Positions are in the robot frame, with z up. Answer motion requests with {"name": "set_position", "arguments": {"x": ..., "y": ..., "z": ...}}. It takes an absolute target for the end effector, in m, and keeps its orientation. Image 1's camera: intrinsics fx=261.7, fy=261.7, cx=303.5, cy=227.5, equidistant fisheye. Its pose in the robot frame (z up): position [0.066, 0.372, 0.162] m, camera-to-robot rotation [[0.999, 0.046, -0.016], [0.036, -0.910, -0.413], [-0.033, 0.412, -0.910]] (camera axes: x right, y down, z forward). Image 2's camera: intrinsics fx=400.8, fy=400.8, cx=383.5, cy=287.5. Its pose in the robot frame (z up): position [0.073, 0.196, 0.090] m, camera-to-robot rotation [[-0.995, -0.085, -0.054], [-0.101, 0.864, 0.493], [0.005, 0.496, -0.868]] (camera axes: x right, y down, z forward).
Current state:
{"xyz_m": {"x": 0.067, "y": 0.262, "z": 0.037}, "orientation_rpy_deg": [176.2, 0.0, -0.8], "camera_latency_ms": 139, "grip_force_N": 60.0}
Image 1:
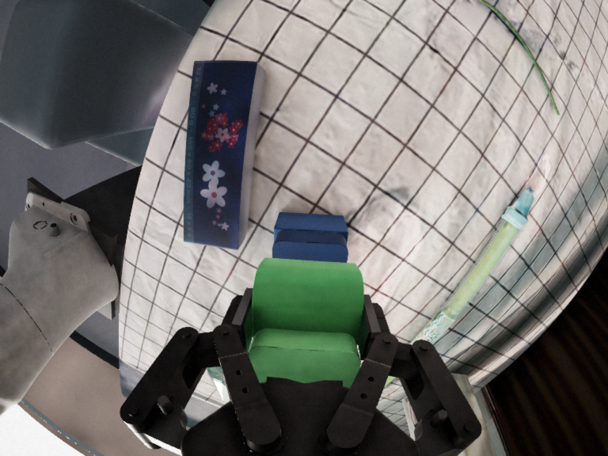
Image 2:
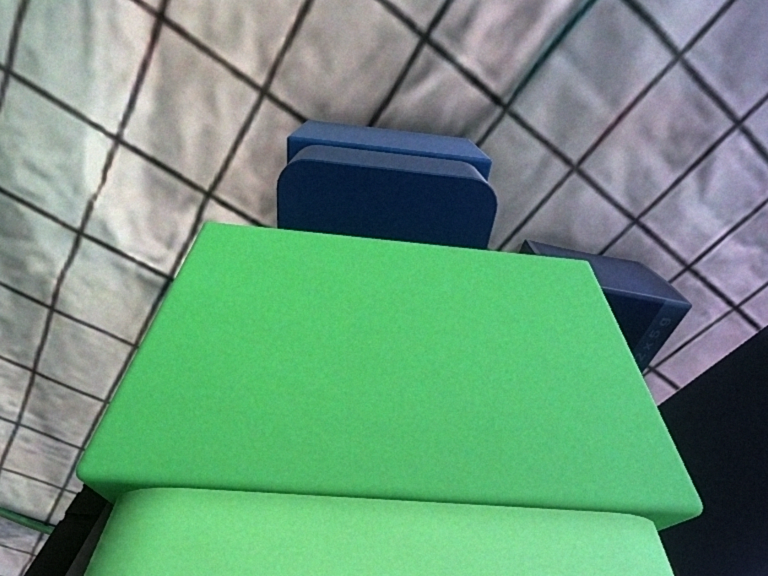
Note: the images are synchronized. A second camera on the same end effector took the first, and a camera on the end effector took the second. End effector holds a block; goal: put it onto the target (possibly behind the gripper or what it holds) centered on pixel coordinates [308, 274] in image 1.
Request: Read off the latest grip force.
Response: 60.0 N
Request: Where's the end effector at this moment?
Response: {"x": 0.067, "y": 0.262, "z": 0.037}
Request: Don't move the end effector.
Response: {"name": "set_position", "arguments": {"x": 0.067, "y": 0.262, "z": 0.037}}
